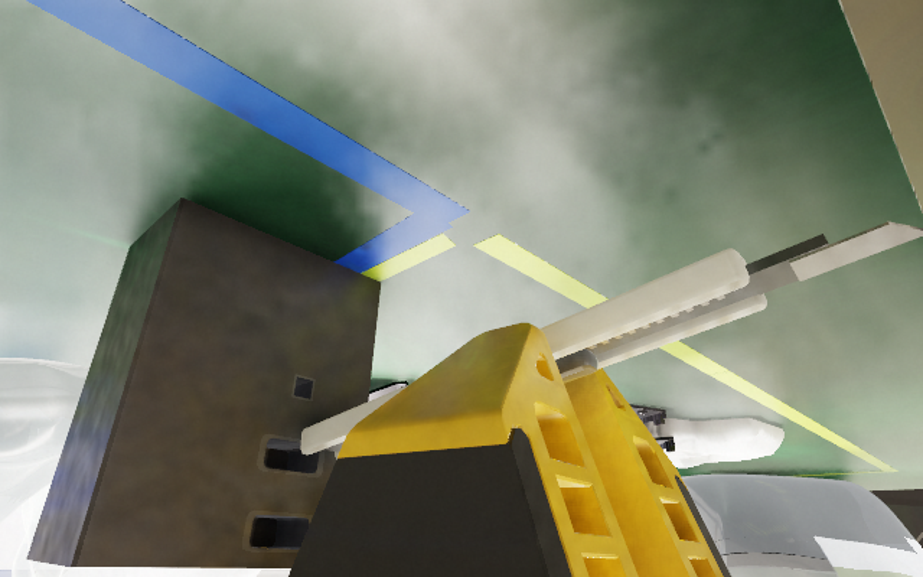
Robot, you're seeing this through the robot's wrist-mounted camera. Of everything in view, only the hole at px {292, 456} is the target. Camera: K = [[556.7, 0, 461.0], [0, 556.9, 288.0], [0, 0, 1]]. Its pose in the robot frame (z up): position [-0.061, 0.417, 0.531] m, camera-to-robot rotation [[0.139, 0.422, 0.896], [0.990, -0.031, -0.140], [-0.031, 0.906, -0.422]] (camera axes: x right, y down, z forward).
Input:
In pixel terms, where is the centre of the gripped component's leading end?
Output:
[321, 446]
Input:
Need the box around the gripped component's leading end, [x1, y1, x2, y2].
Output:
[297, 428, 343, 463]
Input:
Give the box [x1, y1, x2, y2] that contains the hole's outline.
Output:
[262, 437, 320, 474]
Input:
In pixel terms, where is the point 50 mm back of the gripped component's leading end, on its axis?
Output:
[460, 392]
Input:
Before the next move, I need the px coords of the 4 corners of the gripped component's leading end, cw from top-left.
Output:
[299, 428], [343, 438], [342, 463], [297, 454]
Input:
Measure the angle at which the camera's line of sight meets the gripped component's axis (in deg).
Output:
41.2°
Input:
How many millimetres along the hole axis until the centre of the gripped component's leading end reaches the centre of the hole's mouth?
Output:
2 mm
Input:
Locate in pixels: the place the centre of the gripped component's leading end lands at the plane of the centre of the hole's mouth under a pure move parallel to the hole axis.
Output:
[317, 447]
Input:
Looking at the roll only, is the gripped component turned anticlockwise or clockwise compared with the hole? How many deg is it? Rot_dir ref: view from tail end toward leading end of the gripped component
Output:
Clockwise, 0.3°
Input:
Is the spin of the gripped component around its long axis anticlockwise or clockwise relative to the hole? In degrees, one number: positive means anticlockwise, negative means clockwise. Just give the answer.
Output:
-0.3
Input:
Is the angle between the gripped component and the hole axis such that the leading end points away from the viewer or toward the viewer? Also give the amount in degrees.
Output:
Toward, 7.6°
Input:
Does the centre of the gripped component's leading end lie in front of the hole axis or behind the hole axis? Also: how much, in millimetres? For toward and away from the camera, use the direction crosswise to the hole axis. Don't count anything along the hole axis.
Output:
Behind, 8 mm
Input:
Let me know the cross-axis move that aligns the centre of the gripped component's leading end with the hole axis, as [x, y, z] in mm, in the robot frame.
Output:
[-5.8, -4.2, 3.4]
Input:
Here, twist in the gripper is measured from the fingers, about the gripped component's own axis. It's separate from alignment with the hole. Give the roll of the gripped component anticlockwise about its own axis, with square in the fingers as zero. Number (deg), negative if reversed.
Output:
-0.3
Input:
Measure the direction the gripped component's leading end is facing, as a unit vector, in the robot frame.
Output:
[0.51, -0.85, 0.17]
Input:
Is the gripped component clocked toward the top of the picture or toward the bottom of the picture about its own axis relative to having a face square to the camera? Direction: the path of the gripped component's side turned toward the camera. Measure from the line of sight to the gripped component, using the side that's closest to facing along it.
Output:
Up
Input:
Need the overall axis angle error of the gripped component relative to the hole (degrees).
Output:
11.1°
